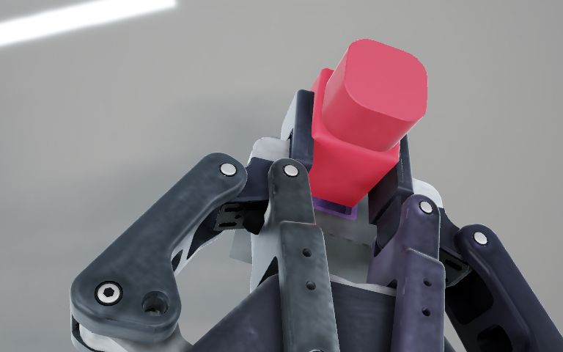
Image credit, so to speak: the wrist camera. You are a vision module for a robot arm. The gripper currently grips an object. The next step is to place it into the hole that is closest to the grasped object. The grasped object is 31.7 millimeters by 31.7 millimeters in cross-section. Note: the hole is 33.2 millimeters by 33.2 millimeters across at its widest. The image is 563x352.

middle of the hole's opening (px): (315,180)
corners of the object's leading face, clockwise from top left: (291,121), (360,143), (354,208), (278,186)
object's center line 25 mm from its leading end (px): (346,132)
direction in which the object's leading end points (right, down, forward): [-0.29, 0.44, 0.85]
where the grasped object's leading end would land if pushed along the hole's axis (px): (316,179)
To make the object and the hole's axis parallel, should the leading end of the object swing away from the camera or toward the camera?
toward
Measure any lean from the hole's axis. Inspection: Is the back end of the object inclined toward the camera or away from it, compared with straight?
The back end is inclined 24° toward the camera.
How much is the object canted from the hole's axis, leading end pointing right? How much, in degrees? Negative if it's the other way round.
-11
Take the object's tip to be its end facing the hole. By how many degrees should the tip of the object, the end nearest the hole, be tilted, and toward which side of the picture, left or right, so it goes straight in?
11° to the right
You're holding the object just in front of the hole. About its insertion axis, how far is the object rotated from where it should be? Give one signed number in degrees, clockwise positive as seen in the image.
-8°
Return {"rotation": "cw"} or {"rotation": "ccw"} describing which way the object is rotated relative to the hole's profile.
{"rotation": "ccw"}
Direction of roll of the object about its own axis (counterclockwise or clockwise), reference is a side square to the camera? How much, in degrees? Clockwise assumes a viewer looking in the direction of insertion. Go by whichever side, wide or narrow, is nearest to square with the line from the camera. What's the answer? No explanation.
25 degrees counterclockwise
